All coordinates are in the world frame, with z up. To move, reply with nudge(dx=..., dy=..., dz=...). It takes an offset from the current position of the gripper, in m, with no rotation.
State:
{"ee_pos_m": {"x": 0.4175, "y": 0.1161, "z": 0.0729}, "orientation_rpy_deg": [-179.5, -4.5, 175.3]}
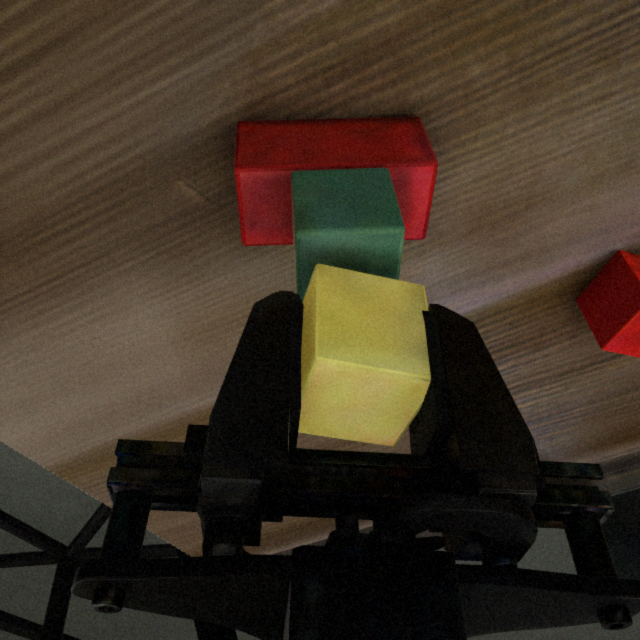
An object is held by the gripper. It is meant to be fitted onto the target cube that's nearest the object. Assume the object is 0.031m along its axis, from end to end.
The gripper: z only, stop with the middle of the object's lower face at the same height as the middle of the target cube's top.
nudge(dx=0.0000, dy=0.0000, dz=-0.0117)
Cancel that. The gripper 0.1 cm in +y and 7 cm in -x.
nudge(dx=-0.0700, dy=0.0010, dz=0.0000)
